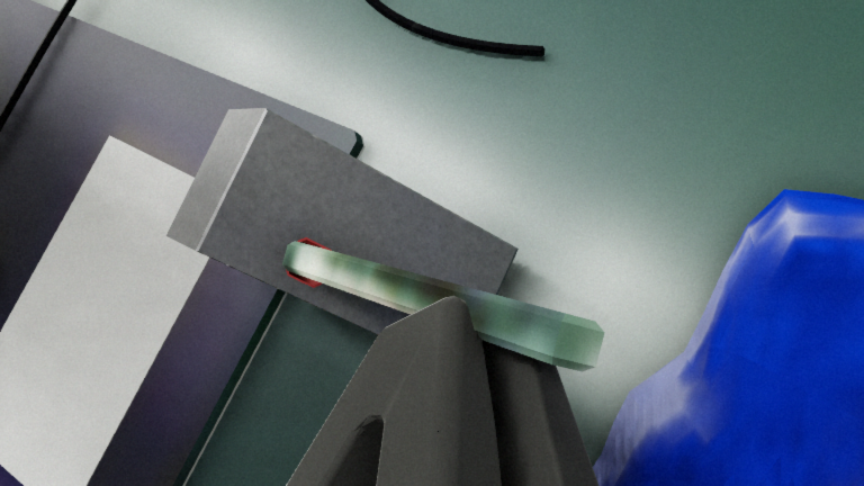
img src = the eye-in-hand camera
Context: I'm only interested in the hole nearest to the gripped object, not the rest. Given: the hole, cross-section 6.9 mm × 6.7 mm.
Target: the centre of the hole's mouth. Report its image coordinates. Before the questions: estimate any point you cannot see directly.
x=309, y=262
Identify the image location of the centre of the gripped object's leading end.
x=299, y=257
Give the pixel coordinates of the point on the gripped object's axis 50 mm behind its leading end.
x=442, y=302
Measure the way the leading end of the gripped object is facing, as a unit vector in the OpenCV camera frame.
[-0.46, -0.09, 0.88]
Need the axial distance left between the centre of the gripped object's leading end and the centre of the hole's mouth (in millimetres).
8 mm
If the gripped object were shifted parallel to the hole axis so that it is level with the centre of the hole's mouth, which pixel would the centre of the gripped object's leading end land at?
x=284, y=252
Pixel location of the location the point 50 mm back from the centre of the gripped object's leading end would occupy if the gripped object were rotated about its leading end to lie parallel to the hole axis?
x=437, y=309
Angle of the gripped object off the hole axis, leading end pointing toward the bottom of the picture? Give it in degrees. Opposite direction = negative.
1.2
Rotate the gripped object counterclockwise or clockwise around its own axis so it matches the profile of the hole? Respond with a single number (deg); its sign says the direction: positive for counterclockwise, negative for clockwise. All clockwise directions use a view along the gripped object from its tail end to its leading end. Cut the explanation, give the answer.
-10.7
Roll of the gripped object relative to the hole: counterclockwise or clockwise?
Counterclockwise
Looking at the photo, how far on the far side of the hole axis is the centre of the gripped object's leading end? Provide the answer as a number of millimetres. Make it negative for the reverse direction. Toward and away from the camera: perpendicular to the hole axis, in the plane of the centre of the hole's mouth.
-5
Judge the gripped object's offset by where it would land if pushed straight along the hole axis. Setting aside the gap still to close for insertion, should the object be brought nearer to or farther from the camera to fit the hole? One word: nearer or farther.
farther
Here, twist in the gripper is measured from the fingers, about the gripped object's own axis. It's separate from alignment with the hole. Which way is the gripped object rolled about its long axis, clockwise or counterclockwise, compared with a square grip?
Counterclockwise
